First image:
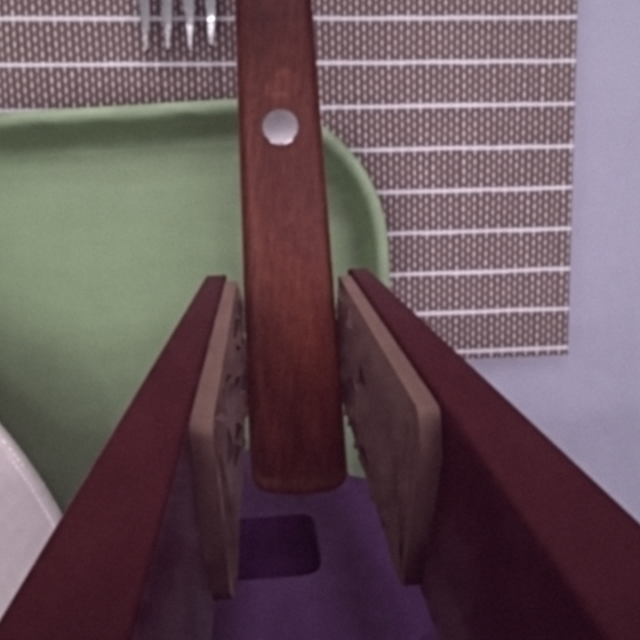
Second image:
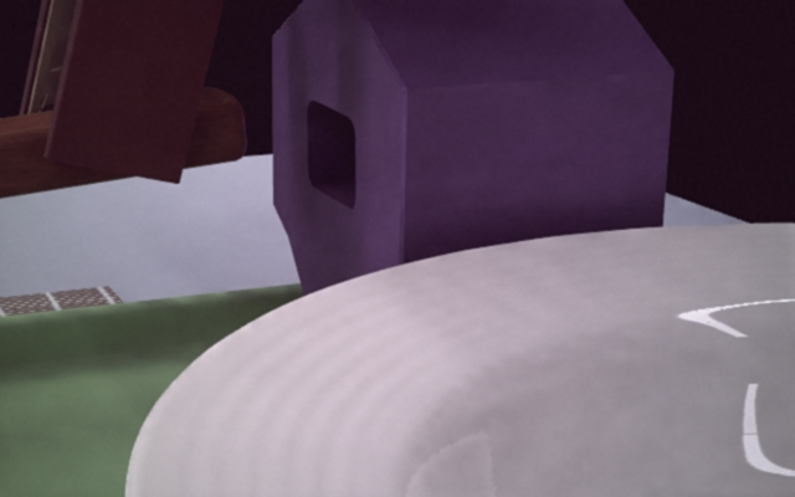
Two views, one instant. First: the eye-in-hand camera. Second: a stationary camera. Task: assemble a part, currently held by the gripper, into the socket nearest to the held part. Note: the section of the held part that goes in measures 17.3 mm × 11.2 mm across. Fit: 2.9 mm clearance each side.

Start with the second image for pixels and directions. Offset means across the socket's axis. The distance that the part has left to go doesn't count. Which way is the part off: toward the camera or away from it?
Away from the camera, 7.1 mm.
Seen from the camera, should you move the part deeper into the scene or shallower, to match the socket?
Shallower
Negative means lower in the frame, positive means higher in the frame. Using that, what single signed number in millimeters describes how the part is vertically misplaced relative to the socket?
+7.5 mm
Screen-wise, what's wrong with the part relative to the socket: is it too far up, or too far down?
It's too far up on the screen.
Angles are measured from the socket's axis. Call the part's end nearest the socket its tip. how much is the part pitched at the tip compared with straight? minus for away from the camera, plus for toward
+2.7°
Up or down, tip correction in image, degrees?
Down 4.6°
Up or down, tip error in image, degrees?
Up 4.6°
